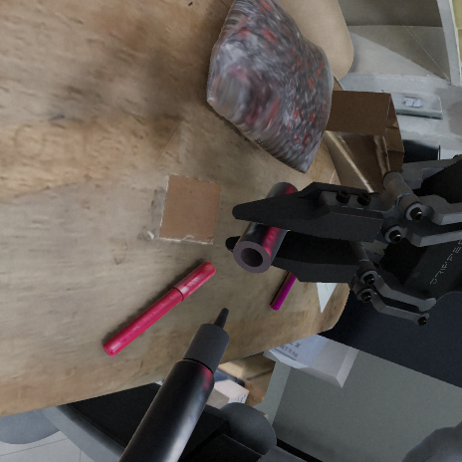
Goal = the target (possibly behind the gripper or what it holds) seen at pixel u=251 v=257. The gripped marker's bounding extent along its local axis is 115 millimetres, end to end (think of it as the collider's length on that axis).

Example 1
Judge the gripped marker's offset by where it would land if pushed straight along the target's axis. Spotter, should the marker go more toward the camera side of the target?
Yes
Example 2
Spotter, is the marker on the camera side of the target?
No
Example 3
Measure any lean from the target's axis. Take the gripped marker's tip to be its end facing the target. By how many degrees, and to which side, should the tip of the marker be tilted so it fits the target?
3° to the right
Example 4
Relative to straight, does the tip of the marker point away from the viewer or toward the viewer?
away
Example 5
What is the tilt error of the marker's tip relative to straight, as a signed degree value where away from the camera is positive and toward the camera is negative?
+4°
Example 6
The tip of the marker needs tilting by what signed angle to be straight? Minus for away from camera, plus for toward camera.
+4°
